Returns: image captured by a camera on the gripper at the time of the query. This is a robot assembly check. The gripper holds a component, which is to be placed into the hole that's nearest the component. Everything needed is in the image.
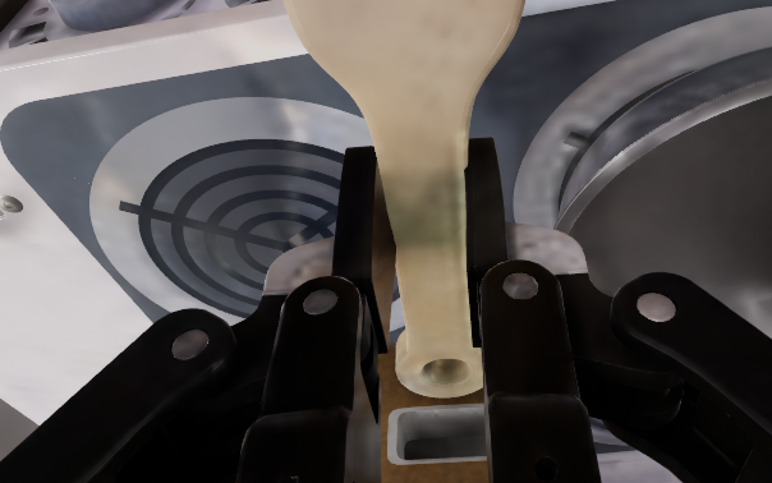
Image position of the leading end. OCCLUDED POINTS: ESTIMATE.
(447, 384)

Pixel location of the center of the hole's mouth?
(452, 432)

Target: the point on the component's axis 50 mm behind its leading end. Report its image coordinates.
(436, 269)

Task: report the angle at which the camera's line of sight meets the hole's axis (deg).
24°

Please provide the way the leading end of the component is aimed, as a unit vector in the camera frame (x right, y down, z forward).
[0.07, 0.74, 0.67]

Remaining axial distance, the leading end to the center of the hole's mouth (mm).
1 mm

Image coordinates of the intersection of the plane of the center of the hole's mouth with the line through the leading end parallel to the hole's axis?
(448, 385)

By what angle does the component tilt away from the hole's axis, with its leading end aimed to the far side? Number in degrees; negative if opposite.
-3

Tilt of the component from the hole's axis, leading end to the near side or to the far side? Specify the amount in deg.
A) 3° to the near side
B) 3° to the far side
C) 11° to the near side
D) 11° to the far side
A

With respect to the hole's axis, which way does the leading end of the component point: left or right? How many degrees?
0°

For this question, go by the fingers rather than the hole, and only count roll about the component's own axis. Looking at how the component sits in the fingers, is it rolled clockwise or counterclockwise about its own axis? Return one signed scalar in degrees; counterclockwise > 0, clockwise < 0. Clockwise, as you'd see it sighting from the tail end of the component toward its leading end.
0

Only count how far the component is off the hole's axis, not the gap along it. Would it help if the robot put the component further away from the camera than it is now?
No

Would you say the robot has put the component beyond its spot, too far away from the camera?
Yes

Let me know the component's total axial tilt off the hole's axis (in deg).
3°
